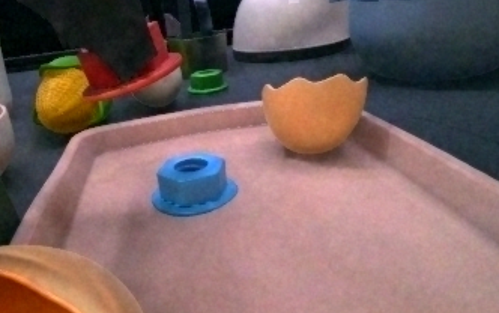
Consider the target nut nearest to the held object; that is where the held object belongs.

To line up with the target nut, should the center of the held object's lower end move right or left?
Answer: Right
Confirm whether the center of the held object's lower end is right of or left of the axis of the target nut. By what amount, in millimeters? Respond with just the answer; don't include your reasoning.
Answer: Left, 15 mm
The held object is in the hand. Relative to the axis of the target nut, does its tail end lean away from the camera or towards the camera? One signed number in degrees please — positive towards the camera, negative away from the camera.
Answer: 1
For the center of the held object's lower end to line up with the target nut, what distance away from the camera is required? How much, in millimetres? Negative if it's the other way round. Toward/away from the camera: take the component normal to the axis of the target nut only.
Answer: 2
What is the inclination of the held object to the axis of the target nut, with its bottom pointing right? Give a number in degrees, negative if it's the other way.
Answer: 11
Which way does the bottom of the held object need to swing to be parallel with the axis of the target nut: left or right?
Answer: Left
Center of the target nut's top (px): [190, 164]
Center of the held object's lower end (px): [133, 80]
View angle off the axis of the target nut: 68°
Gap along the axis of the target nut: 32 mm
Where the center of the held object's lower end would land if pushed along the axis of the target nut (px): [151, 173]
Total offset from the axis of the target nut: 15 mm
